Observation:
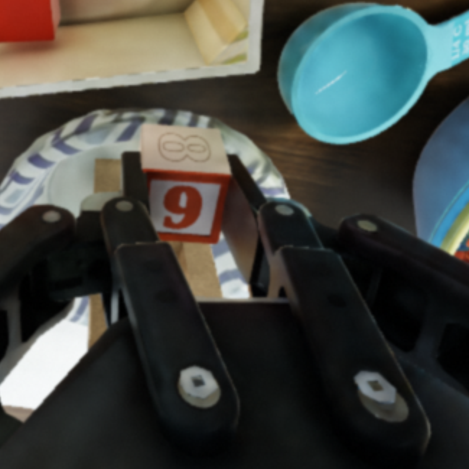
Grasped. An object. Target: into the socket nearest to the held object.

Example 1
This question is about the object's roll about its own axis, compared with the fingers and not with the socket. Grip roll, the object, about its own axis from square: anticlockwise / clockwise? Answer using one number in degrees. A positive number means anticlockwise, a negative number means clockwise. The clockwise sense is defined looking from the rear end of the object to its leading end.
-3
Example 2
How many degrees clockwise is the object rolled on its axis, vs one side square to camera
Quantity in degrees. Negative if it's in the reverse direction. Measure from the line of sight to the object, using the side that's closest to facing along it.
-10
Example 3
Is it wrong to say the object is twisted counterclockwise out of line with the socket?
Yes
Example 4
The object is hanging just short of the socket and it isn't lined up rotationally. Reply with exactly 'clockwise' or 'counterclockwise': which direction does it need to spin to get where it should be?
counterclockwise
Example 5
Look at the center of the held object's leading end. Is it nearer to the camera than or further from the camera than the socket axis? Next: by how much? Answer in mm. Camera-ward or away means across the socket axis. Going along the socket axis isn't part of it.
Nearer, 2.3 mm
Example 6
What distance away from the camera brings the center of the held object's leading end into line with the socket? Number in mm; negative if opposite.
2.3
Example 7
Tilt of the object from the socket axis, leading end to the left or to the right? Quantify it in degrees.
Right, 1°
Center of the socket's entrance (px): (151,267)
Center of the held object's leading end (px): (173,212)
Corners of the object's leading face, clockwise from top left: (135,185), (207,190), (218,244), (134,238)
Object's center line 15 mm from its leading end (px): (178,180)
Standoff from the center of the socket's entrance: 32.8 mm
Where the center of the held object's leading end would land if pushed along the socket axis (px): (163,274)
